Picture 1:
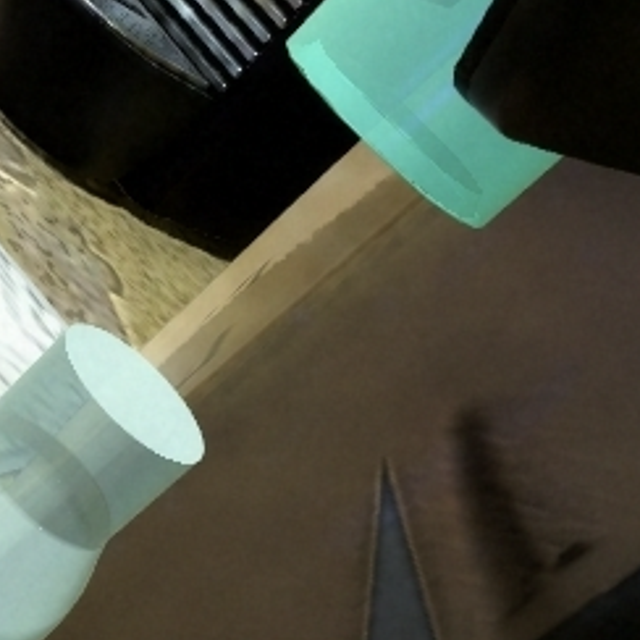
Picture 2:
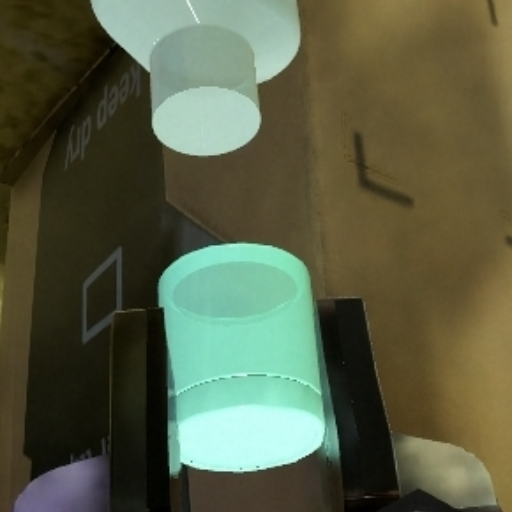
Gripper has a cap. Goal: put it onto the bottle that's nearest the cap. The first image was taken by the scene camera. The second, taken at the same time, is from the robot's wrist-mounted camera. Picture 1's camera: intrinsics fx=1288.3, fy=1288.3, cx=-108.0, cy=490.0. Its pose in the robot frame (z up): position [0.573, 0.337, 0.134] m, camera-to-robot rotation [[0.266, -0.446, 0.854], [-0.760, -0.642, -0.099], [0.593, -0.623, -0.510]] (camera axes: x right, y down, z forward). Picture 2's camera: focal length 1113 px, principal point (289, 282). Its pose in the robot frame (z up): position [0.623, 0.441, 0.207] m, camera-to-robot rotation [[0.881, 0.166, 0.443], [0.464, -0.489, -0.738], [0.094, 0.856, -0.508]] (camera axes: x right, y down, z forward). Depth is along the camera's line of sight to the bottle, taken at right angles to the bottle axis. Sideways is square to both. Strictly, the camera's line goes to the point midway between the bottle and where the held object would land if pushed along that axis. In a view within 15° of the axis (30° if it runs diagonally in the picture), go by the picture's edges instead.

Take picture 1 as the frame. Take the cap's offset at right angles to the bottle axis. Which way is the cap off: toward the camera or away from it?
Away from the camera, 2.1 mm.
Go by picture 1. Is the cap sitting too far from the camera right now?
Yes
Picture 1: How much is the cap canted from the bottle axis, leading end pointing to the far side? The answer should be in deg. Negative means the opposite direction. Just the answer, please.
+0.3
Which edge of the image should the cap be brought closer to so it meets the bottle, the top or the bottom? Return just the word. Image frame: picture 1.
bottom
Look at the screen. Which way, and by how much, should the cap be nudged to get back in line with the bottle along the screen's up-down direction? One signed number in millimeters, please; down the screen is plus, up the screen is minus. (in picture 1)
+1.2 mm
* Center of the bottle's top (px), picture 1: (135, 391)
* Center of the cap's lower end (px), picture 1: (381, 135)
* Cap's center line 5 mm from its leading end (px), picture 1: (429, 88)
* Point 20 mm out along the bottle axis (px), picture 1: (294, 238)
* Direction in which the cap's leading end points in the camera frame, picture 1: [-0.59, 0.62, 0.52]
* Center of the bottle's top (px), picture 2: (206, 122)
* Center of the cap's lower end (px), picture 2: (234, 283)
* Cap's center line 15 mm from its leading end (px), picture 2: (241, 373)
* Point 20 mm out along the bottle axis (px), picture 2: (214, 224)
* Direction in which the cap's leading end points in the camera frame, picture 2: [-0.09, -0.85, 0.51]
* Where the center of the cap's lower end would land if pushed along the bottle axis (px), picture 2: (221, 123)
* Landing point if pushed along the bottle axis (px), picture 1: (131, 377)
